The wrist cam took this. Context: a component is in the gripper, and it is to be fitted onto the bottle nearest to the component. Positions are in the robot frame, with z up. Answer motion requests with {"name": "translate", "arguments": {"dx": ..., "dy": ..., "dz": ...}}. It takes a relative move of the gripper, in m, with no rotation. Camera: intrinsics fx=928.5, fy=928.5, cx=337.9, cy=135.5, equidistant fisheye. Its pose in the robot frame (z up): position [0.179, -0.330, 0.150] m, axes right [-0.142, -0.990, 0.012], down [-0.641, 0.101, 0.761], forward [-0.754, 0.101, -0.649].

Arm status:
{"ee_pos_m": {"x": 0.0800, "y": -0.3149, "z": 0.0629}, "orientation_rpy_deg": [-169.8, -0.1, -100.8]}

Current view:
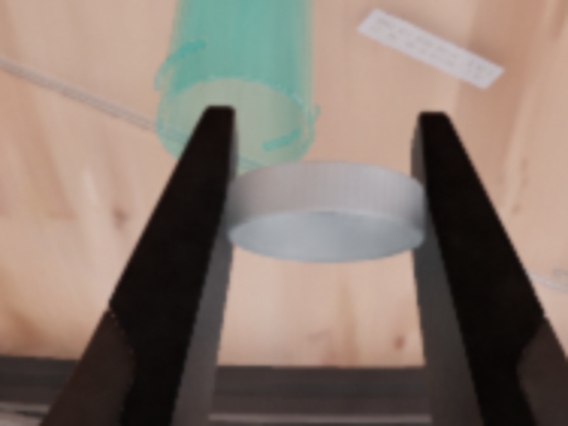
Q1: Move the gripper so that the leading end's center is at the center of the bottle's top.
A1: {"name": "translate", "arguments": {"dx": 0.0018, "dy": 0.0128, "dz": -0.0111}}
